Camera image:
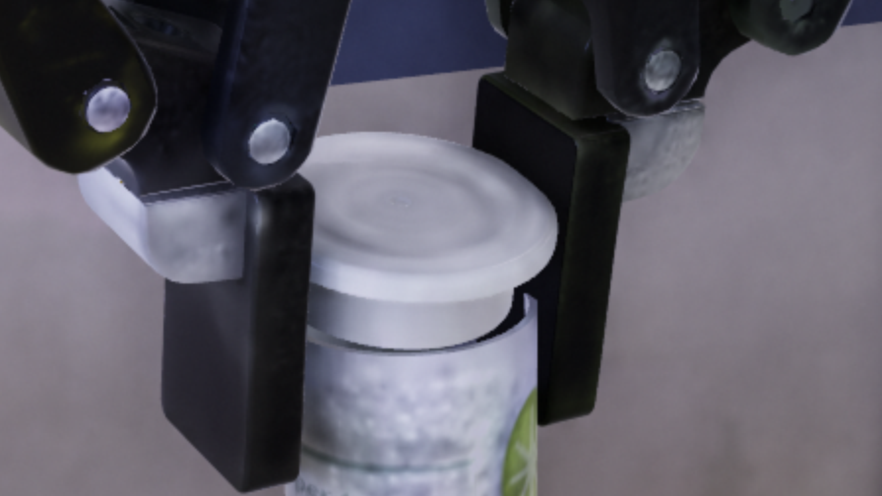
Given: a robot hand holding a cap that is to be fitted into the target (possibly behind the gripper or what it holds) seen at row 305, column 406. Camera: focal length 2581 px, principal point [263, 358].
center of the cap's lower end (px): [391, 285]
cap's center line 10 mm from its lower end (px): [400, 207]
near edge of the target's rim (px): [408, 353]
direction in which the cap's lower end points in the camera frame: [-0.07, 0.85, 0.52]
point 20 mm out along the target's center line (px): [403, 138]
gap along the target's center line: 3.4 mm
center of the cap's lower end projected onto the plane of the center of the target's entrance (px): [391, 313]
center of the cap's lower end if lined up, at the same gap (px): [406, 277]
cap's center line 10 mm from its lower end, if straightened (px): [389, 202]

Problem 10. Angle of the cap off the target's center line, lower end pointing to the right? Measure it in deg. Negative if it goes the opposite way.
-7

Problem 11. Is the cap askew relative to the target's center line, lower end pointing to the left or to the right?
left

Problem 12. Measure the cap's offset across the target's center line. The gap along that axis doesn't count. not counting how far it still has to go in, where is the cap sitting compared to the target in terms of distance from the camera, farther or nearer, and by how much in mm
nearer, 2.5 mm

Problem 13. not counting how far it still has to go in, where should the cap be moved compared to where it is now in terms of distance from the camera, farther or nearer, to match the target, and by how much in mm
farther, 2.5 mm

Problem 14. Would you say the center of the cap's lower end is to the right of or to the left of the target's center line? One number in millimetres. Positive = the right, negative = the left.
-1.7

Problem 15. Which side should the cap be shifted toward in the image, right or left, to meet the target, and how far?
Right, 1.7 mm

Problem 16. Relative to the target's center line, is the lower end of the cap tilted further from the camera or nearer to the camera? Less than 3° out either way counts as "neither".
further
